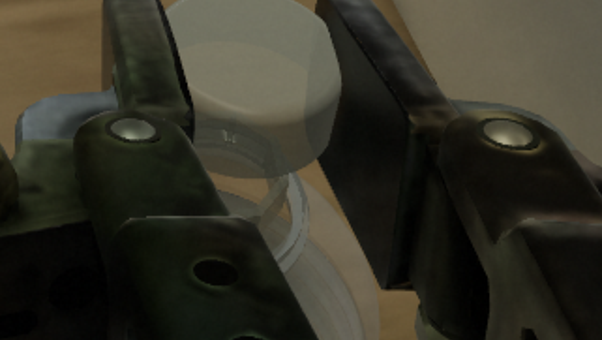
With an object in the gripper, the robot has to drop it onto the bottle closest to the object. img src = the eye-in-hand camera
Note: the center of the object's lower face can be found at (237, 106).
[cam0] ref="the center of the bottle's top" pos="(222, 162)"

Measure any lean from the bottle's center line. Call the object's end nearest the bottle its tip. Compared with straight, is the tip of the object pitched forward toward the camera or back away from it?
The tip is pitched forward toward the camera.
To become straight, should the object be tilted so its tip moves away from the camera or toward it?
It should be tilted so its tip moves away from the camera.
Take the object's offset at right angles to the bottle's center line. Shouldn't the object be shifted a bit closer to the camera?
No
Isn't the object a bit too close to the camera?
Yes
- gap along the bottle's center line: 23.8 mm
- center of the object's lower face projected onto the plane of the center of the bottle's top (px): (219, 199)
